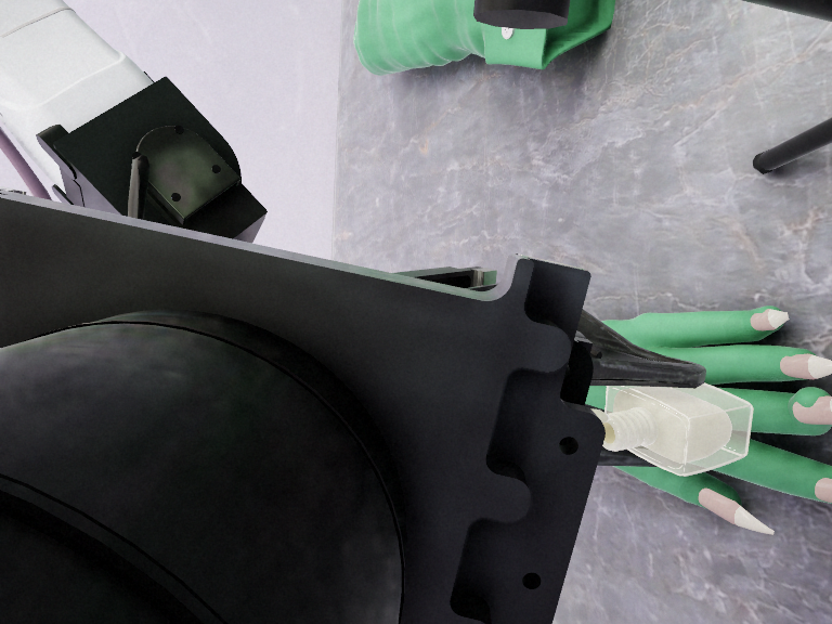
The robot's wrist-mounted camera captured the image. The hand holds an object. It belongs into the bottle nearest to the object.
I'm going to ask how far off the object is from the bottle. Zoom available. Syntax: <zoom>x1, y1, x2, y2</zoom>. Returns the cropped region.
<zoom>560, 350, 670, 460</zoom>
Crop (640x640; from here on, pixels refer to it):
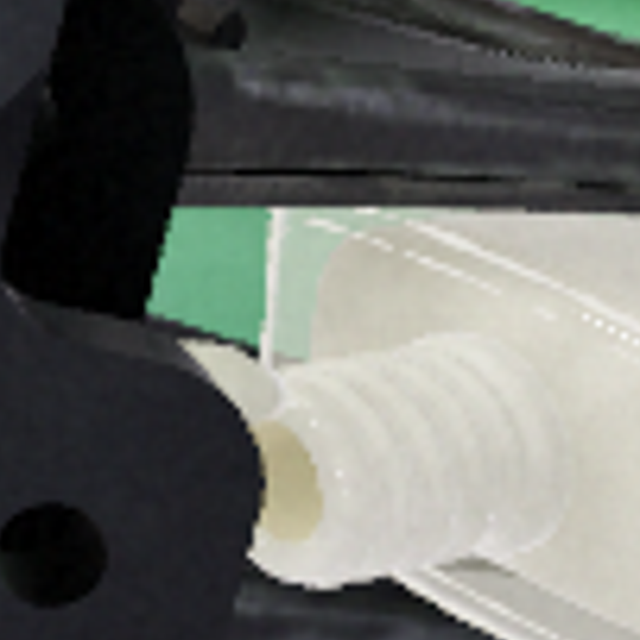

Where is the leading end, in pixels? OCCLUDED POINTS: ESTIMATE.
(274, 393)

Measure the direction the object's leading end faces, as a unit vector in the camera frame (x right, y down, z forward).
[0.93, 0.17, 0.32]

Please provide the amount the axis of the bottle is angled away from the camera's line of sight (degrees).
50

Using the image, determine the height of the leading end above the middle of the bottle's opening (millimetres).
3.4

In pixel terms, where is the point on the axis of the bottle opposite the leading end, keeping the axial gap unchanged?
(223, 489)

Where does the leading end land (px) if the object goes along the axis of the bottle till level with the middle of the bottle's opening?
(325, 385)

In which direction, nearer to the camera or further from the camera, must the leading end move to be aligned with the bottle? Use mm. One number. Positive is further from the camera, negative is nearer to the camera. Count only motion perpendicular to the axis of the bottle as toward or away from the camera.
5.6

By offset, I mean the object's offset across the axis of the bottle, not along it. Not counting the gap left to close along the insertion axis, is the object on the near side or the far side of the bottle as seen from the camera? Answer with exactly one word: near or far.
near

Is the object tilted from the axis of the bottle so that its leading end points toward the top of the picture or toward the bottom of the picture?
down

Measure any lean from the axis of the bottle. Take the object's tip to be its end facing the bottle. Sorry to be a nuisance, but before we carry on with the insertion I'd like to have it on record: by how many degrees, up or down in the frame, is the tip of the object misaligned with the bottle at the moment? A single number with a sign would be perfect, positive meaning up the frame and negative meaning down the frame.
-13°

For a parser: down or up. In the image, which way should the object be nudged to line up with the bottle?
down
